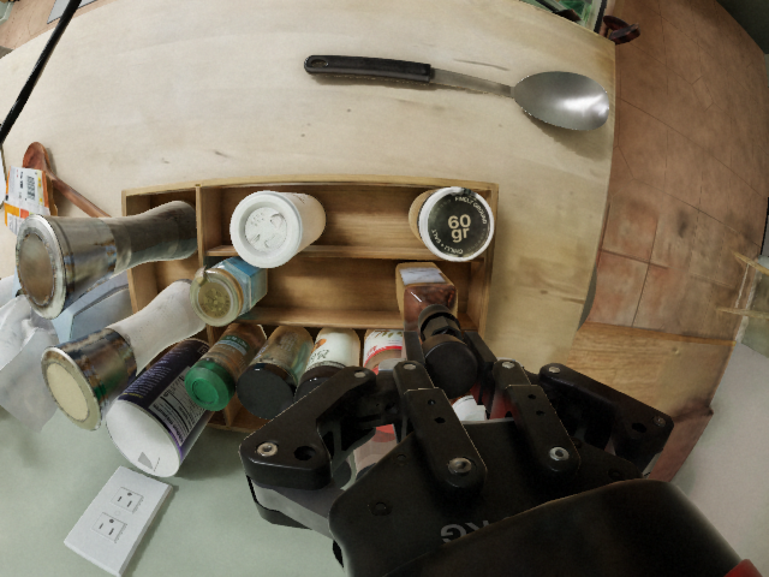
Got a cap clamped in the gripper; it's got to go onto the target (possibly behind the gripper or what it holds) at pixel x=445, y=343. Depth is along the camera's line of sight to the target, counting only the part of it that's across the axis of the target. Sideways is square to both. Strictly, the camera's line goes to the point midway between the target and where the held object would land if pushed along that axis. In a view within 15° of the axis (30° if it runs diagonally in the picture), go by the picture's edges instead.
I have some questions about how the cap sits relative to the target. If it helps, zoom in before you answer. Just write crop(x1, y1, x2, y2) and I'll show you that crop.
crop(380, 270, 510, 400)
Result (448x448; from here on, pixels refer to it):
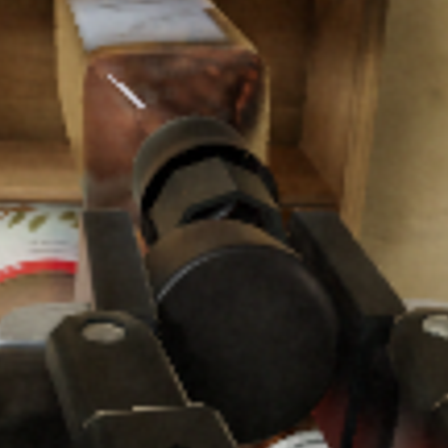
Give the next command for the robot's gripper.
Tilt the cap's tail end 5 deg to the left and 12 deg further from the camera, pivoting on its leading end. Move the cap 5.5 mm to the right and 6.2 mm further from the camera. Then slide it straight on.
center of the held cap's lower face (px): (213, 308)
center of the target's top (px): (227, 250)
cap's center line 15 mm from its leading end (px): (235, 337)
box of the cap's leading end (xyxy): [123, 219, 301, 394]
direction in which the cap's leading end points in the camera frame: [-0.03, -0.04, 1.00]
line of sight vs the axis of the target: 28 deg
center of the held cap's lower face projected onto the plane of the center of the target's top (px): (182, 234)
